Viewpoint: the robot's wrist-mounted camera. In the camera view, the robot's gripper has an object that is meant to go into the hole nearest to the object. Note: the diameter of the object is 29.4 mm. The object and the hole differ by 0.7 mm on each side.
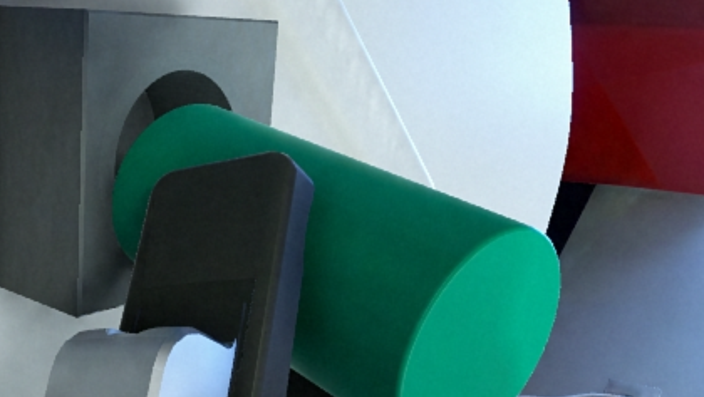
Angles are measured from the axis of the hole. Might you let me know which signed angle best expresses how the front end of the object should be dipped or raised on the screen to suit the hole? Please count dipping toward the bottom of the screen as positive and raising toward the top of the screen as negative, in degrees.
+10°

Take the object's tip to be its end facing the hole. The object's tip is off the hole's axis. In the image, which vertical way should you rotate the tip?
Down

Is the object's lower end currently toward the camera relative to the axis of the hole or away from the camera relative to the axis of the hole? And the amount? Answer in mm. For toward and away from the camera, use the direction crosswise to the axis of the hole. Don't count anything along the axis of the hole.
3.9 mm toward

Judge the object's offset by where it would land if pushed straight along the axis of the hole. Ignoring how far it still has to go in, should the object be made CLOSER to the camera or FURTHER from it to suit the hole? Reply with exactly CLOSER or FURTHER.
FURTHER

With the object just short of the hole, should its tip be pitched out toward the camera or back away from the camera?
Out toward the camera

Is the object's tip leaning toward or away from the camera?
It's leaning away from the camera.

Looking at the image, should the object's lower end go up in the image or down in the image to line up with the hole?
Up

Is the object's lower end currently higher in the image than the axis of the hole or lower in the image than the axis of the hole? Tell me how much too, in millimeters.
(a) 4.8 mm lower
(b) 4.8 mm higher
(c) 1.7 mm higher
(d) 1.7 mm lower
a
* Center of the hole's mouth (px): [180, 160]
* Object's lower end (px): [185, 190]
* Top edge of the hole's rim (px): [198, 72]
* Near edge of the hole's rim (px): [117, 145]
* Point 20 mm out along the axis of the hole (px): [272, 178]
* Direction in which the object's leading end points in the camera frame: [-0.58, -0.35, 0.73]
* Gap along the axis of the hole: 6.0 mm
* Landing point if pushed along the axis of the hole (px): [159, 184]
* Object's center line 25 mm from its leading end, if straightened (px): [309, 218]
